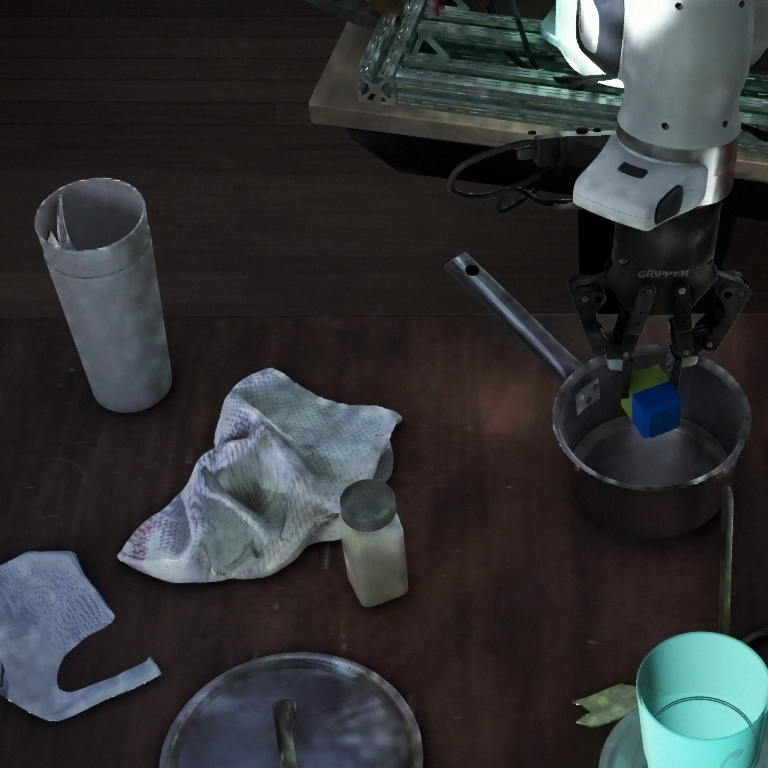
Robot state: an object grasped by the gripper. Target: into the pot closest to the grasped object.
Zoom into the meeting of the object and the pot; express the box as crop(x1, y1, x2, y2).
crop(418, 270, 768, 620)
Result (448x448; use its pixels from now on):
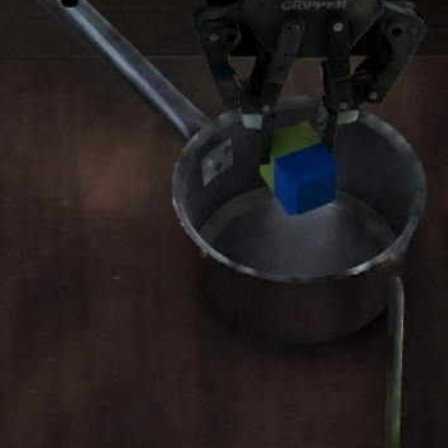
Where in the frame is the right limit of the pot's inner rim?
(419, 189)
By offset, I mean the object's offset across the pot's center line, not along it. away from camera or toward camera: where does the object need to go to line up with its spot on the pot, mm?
away from camera, 8 mm
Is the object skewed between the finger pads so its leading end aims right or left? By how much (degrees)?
Right, 9 degrees
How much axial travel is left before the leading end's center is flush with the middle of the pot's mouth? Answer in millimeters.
9 mm
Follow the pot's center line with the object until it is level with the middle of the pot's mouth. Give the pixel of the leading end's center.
(298, 196)
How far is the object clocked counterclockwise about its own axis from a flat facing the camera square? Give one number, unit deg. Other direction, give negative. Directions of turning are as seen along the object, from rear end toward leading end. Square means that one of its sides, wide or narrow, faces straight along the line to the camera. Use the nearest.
28
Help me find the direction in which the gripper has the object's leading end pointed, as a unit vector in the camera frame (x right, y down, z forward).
[0.09, 0.67, 0.73]
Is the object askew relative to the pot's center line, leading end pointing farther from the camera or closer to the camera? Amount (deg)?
Farther, 1 degree
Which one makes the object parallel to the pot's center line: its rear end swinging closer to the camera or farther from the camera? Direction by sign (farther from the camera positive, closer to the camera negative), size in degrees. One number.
1
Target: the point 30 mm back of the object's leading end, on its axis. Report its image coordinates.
(298, 153)
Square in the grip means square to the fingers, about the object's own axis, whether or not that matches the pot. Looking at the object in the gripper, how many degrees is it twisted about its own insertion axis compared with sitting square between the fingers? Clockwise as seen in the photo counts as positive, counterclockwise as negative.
-16°
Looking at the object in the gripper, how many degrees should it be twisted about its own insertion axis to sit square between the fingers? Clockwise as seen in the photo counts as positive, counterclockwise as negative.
16°
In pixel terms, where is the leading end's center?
(298, 186)
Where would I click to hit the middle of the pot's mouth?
(298, 186)
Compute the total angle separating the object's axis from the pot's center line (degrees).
1 degree
